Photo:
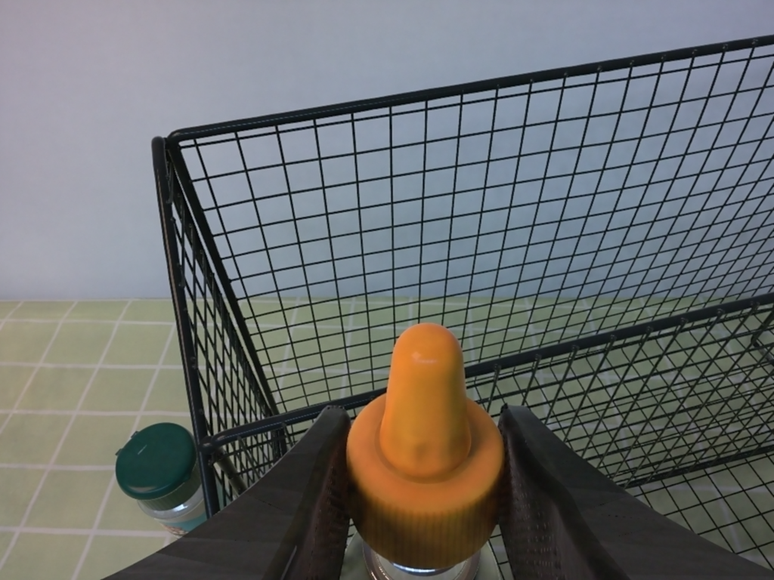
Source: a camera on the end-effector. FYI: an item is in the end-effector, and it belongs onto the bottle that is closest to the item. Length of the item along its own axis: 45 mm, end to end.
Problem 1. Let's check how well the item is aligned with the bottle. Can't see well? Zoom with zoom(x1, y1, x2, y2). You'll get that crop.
zoom(280, 250, 610, 580)
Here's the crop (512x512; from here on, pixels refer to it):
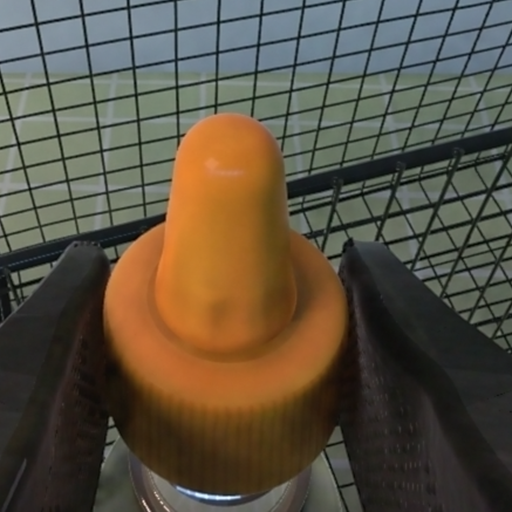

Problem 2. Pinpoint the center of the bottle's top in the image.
(220, 444)

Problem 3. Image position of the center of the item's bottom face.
(222, 381)

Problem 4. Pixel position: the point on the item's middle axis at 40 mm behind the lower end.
(229, 162)

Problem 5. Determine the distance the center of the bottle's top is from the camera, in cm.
15.4 cm

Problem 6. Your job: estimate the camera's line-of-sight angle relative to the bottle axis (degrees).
16°

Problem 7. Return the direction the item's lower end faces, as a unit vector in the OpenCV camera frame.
[0.02, 0.82, 0.58]

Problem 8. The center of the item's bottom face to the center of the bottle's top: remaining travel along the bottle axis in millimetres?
37.7 mm

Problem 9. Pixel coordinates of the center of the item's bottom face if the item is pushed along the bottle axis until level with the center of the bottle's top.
(218, 461)

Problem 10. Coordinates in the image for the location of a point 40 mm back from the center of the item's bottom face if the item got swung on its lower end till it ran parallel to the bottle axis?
(230, 233)

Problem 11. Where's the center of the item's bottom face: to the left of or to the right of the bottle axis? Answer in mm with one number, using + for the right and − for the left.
-0.2

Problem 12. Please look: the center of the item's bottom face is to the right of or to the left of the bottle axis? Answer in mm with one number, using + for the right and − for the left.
-0.2

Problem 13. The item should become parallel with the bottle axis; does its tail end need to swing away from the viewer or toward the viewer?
toward

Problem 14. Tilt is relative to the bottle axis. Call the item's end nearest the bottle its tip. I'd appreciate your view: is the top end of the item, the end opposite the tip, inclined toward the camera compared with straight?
No

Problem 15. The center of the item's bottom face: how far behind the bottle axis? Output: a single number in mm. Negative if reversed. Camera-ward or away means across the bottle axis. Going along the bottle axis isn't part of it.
-2.7

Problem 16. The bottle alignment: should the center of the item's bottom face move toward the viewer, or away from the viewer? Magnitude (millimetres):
away, 2.7 mm
